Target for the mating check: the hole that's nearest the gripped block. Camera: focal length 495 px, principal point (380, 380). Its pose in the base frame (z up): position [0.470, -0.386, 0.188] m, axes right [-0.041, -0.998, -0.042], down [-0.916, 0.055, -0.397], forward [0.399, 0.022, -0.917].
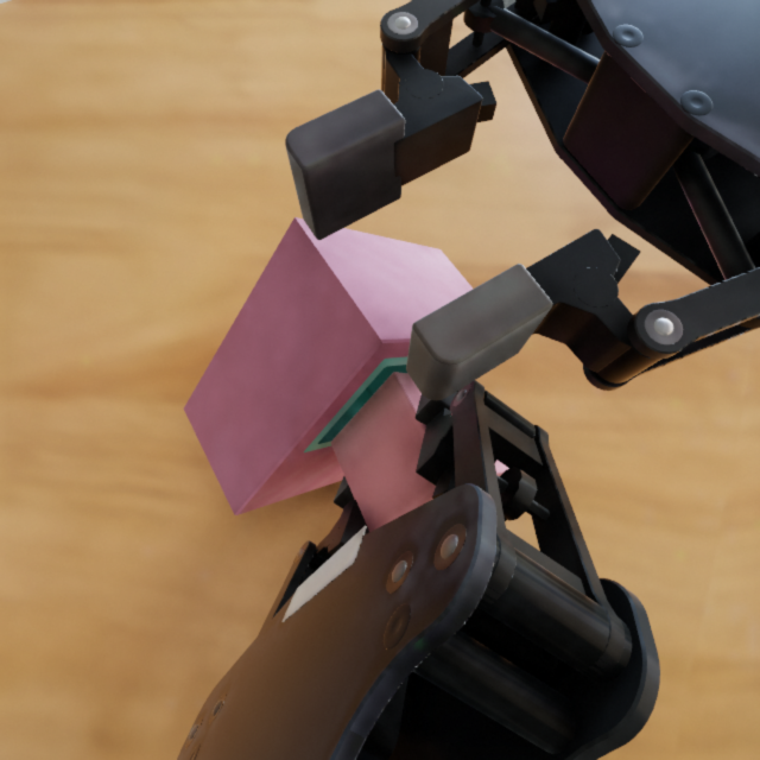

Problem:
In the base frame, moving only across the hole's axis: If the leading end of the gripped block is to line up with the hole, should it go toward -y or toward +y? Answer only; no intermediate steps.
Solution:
+y
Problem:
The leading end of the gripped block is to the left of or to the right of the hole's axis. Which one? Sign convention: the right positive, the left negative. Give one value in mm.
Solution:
1.1
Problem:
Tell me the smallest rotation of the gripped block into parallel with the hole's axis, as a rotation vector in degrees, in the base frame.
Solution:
[4, -7, 7]
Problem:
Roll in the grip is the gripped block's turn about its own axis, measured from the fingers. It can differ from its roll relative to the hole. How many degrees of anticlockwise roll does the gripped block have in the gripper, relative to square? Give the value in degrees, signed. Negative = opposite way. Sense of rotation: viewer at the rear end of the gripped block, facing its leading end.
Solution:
-1
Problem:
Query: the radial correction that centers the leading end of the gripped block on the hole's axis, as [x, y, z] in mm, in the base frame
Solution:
[-0.7, 1.3, 2.2]
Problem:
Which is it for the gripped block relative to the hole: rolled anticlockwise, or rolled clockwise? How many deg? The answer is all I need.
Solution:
0 degrees
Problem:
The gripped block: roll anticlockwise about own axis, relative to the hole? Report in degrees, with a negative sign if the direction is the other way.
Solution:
0
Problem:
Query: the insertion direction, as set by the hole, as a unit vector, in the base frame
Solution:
[0.87, 0.49, 0.00]
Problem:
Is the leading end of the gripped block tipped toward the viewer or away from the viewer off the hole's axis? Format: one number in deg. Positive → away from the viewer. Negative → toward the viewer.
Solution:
9
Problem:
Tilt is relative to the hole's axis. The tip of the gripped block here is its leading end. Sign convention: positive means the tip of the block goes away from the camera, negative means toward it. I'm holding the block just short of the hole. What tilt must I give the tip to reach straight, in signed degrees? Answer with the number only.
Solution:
-9
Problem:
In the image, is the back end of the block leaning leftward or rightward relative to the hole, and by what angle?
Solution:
Leftward, 6°
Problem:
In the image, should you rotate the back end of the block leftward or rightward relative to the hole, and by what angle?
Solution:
Rightward, 6°
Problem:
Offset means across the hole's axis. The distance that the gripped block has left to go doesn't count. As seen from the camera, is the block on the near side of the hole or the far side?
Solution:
far
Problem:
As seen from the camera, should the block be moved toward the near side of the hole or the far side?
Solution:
near
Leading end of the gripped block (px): (400, 409)
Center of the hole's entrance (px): (389, 401)
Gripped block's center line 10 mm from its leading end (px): (416, 440)
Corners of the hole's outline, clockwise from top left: (385, 366), (458, 359), (392, 426), (316, 444)
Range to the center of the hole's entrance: 13.5 cm
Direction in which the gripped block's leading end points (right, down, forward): [-0.41, -0.77, 0.49]
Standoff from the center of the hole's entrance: 3.0 mm
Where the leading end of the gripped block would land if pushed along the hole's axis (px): (394, 401)
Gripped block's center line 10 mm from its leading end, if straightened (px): (420, 439)
